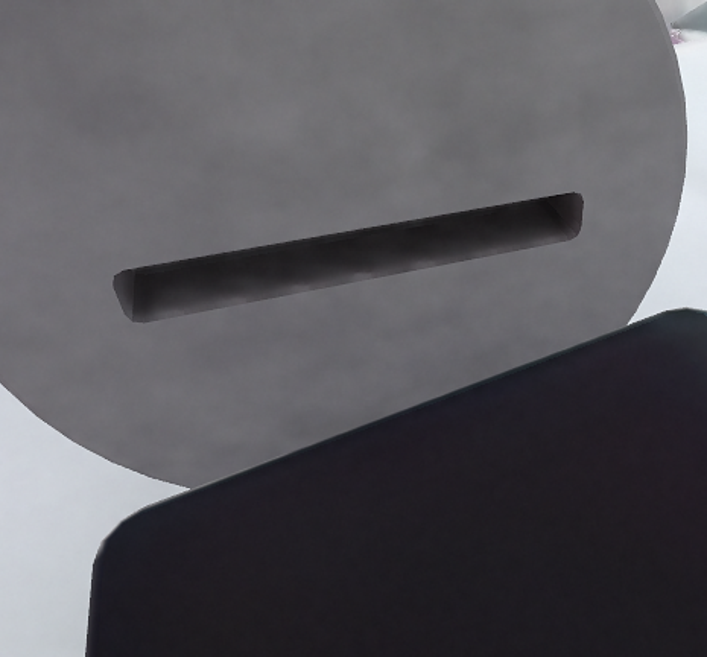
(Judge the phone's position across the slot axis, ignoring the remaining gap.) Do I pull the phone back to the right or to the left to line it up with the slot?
right
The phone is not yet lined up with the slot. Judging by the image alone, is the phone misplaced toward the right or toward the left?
Toward the left
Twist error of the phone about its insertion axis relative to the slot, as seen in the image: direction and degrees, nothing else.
counterclockwise 9°
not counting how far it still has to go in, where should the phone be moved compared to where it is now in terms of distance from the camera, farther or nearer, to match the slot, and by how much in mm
farther, 1 mm
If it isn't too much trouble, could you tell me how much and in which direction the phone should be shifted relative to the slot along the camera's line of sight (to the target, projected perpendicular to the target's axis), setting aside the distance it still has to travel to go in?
1 mm away from the camera
